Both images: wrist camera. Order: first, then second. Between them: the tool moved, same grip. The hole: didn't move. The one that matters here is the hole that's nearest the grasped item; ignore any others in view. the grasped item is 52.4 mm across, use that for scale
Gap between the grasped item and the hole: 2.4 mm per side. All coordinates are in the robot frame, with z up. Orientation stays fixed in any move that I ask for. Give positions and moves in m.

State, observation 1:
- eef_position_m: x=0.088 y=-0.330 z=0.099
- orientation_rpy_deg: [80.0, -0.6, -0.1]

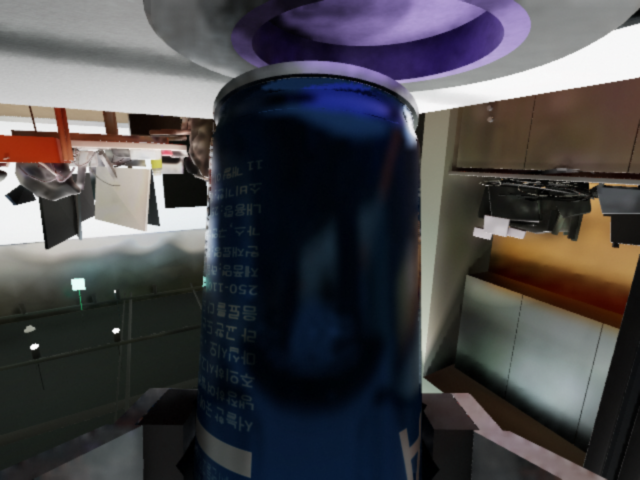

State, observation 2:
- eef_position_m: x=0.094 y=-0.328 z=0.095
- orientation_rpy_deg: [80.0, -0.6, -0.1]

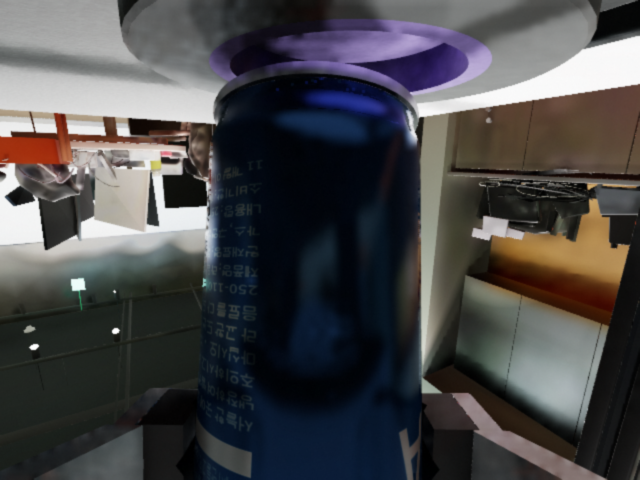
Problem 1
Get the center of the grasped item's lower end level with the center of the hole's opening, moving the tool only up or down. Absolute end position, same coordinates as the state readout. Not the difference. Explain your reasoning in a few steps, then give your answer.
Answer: Now at x=0.094 y=-0.328 z=0.095
Move by x=0.000 y=0.000 z=-0.011
x: 0.094 + 0.000 = 0.094
y: -0.328 + 0.000 = -0.328
z: 0.095 - 0.011 = 0.084
So: x=0.094 y=-0.328 z=0.084
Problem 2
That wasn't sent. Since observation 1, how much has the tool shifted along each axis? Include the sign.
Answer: x=0.006 y=0.002 z=-0.004
